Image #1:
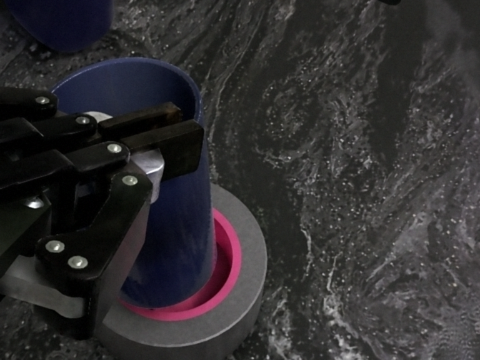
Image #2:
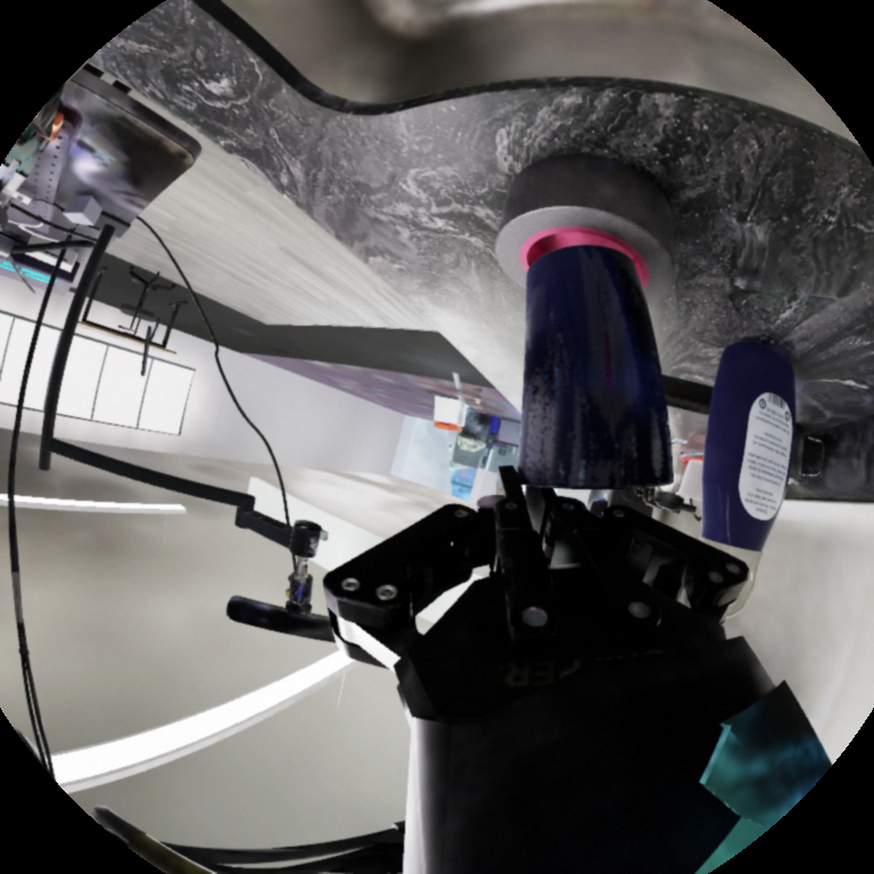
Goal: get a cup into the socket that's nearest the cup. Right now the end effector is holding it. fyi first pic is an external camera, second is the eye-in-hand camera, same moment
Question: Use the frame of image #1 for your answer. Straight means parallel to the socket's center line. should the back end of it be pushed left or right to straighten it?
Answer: right
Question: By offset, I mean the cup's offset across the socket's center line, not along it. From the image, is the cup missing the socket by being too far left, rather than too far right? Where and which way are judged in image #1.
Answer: Yes
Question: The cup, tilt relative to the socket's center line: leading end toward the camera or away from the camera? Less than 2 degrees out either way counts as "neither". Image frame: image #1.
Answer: Toward
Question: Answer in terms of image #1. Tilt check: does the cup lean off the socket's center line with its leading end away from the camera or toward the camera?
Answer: Toward
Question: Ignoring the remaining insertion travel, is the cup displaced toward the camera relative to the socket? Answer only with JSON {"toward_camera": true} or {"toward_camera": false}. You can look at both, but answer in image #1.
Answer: {"toward_camera": true}
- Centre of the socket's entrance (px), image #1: (171,255)
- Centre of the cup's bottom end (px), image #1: (160,262)
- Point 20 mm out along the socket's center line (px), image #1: (171,238)
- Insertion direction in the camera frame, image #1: [-0.05, 0.53, 0.84]
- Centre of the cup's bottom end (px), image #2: (581,273)
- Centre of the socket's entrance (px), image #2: (583,268)
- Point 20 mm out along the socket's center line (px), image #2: (579,298)
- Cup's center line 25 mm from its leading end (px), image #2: (587,316)
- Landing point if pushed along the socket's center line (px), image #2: (583,258)
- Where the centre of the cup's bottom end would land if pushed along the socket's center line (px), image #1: (161,270)
